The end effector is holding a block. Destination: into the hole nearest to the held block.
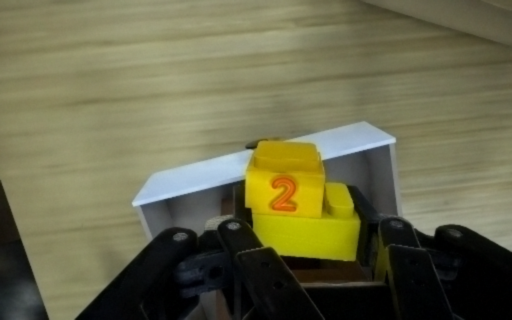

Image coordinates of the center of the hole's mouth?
(285, 250)

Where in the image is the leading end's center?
(298, 237)

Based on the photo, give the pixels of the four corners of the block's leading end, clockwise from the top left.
(252, 218), (344, 224), (355, 261), (243, 252)

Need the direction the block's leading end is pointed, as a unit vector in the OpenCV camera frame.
[-0.03, 0.95, 0.31]

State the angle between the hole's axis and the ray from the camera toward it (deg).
58°

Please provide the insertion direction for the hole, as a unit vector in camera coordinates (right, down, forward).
[-0.03, 0.95, 0.30]

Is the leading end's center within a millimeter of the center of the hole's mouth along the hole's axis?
no

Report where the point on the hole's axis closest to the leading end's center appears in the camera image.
(287, 218)

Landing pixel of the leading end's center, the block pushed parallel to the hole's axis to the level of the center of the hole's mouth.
(295, 272)

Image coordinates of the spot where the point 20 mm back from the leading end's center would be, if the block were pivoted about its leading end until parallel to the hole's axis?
(301, 198)

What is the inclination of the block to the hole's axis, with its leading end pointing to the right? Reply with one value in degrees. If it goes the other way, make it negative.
0

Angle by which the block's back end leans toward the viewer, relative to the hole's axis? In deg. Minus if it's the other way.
+1

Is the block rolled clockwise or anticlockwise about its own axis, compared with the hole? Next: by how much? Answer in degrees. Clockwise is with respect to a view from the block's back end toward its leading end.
clockwise, 10°

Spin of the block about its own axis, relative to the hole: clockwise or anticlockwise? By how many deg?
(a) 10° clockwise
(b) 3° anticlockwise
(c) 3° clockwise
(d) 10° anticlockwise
a

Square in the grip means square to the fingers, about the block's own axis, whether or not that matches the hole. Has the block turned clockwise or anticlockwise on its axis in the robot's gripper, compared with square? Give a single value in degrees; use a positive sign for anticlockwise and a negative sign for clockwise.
-9

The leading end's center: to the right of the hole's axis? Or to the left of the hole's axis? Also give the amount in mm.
right, 6 mm

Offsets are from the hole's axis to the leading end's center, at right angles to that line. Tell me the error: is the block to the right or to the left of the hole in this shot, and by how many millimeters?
To the right, 6 millimeters

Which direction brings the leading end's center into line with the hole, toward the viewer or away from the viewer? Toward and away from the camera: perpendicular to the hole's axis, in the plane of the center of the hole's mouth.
away

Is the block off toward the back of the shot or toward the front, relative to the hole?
Toward the front

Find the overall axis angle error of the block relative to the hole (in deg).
1°

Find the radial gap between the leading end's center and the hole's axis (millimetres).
20 mm
